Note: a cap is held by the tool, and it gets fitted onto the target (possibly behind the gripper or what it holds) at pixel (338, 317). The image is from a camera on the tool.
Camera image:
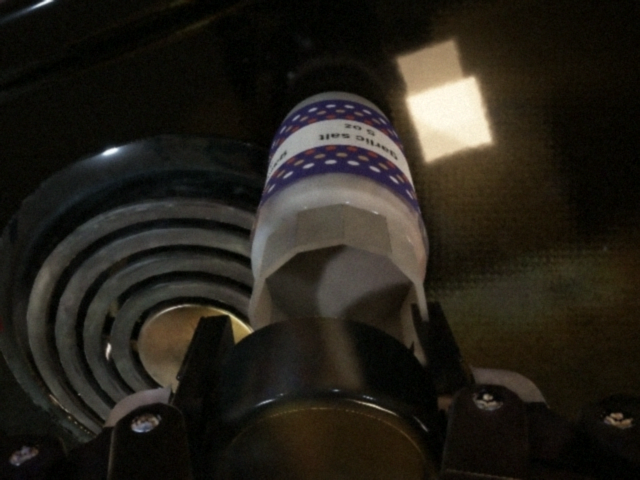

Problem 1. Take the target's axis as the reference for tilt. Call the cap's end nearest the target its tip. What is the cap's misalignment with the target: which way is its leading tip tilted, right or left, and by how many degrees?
Left, 2 degrees

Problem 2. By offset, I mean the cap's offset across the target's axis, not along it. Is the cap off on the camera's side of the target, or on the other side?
the other side

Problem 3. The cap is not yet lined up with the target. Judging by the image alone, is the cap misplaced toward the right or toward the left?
Toward the left

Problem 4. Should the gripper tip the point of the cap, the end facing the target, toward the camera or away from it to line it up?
Away from it

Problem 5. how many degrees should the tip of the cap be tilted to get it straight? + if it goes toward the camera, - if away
-3°
